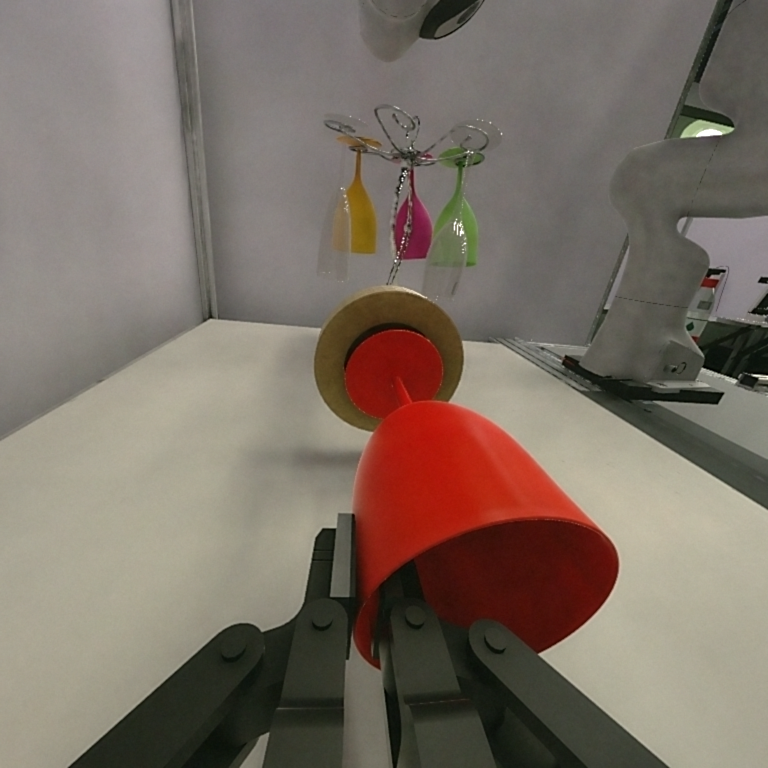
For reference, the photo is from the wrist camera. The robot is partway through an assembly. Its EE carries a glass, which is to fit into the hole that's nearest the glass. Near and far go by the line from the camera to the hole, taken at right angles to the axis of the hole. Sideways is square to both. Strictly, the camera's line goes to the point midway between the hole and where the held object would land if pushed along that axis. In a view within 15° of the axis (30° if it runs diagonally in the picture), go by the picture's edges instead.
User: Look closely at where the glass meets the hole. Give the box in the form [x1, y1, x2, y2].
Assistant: [150, 150, 600, 600]
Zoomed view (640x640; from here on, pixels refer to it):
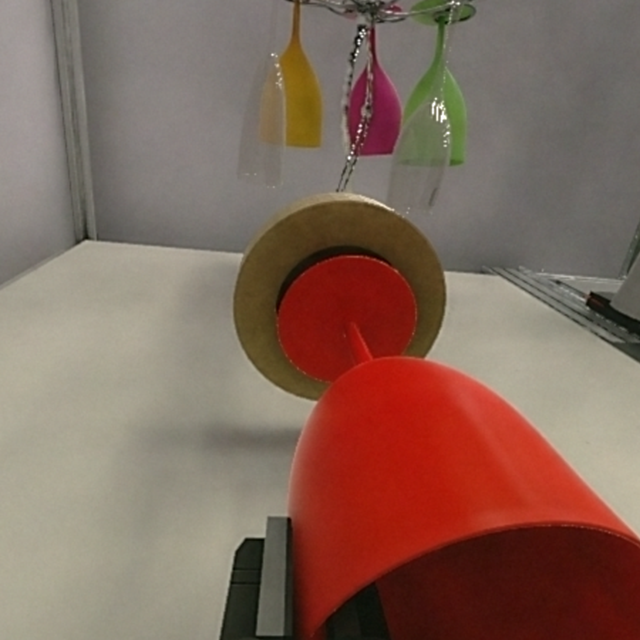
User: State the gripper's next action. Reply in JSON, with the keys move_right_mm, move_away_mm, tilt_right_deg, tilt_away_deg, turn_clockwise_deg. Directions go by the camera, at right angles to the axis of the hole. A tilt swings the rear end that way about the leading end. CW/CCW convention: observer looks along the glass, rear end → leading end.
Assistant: {"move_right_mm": -0.2, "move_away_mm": -0.3, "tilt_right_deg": 0, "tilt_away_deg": -3, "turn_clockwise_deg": 0}
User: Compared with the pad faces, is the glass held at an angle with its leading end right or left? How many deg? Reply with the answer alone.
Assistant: left, 4 deg
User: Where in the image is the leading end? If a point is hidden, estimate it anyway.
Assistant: (347, 322)
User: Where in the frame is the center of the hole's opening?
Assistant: (342, 311)
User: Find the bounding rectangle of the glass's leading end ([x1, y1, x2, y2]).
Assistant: [277, 255, 415, 381]
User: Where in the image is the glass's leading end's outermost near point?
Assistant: (322, 261)
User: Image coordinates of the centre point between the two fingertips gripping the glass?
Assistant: (299, 565)
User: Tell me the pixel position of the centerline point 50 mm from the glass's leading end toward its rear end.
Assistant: (367, 371)
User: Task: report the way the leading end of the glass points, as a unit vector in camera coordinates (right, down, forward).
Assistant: [-0.15, -0.45, 0.88]
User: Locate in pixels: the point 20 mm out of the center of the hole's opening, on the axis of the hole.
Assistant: (348, 325)
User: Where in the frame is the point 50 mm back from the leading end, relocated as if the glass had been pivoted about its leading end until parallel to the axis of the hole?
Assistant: (365, 366)
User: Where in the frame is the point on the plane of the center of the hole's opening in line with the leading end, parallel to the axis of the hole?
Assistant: (343, 311)
